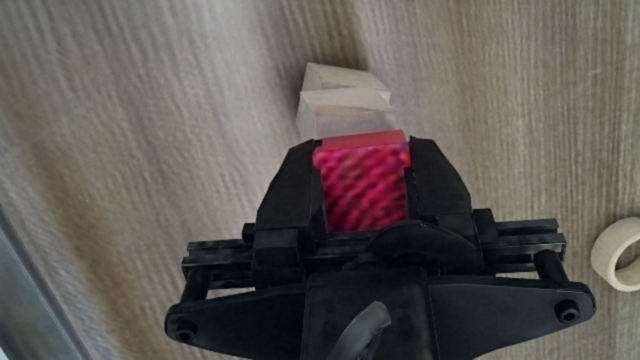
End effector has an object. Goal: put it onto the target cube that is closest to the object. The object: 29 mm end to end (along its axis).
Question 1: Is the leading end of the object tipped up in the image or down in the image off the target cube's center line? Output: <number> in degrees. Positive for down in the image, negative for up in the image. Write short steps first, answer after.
Leading end at [366, 174]
20 mm back along its center line: [365, 188]
If it were straight, that would be at [384, 200]
The difference has a component of 12.4 px up in the image
At about 2.83 px/mm, that's 12.4 / 2.83 = 4.4 mm
Its tail end leans asin(4.4 / 20) = 13° that way, so its leading end points down in the image
Answer: +13
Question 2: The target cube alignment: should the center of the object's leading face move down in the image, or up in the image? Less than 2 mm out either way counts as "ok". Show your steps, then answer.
Leading end at [366, 174], target cube at [356, 151]
Gap along the axis ≈ 13.0 mm
Pushed straight on, it lands at [356, 159]
Its miss has a component of 8.2 px down in the image
Scale that way ≈ 2.52 px/mm
Offset = 8.2 / 2.52 = 3.3 mm
Answer: Up
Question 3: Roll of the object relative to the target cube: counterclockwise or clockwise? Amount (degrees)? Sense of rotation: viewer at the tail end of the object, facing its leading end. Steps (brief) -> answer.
Across its leading end, its midline runs from [325, 178] to [407, 170]
Matched to the target cube, that would run from [325, 174] to [407, 174]
So it's rolled about 6° counterclockwise
Answer: Counterclockwise, 6°
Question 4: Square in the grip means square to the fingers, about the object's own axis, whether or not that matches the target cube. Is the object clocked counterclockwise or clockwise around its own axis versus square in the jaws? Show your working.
Across its leading end, its midline runs from [325, 178] to [407, 170]
Square in the fingers, that would run from [325, 177] to [407, 171]
So it's rolled about 2° counterclockwise
Answer: Counterclockwise
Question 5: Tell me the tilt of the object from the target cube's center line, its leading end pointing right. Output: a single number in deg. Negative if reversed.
+17
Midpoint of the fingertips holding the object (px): [364, 168]
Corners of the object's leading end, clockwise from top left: [320, 138], [403, 128], [411, 210], [330, 218]
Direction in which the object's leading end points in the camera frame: [0.09, -0.23, 0.97]
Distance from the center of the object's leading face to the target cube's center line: 3.2 mm
